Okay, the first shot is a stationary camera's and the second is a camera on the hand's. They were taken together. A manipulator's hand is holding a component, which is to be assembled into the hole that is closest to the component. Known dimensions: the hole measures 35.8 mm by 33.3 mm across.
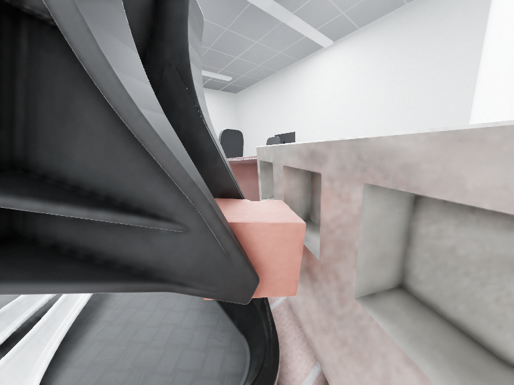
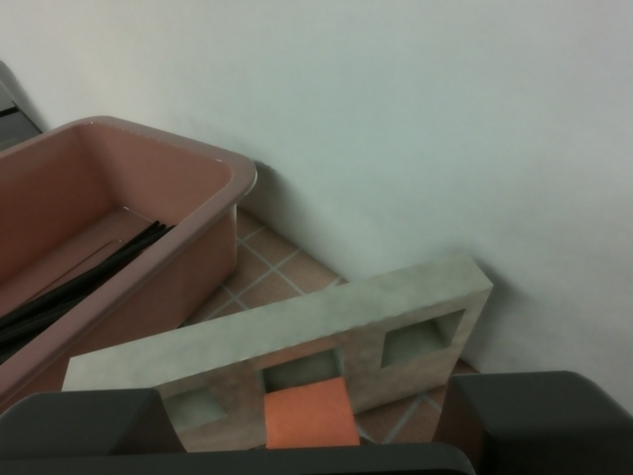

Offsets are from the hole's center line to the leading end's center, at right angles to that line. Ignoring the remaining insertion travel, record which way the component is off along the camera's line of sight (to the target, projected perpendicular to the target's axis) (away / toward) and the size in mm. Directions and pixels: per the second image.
Away, 17 mm

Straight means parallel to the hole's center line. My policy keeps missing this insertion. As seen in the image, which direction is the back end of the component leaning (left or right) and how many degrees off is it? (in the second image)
Left, 5 degrees

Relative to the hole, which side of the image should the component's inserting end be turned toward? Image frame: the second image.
Left

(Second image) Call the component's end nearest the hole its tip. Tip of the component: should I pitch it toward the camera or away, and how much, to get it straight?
Toward, 8°

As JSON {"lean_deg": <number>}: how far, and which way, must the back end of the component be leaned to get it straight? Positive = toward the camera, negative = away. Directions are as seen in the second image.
{"lean_deg": -8}

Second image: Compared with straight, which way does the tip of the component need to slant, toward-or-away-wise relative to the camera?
Toward the camera

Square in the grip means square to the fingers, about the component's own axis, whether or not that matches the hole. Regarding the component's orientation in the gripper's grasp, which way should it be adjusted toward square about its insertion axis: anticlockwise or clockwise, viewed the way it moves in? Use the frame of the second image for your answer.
Clockwise

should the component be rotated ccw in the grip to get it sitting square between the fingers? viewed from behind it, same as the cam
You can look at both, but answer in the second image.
no
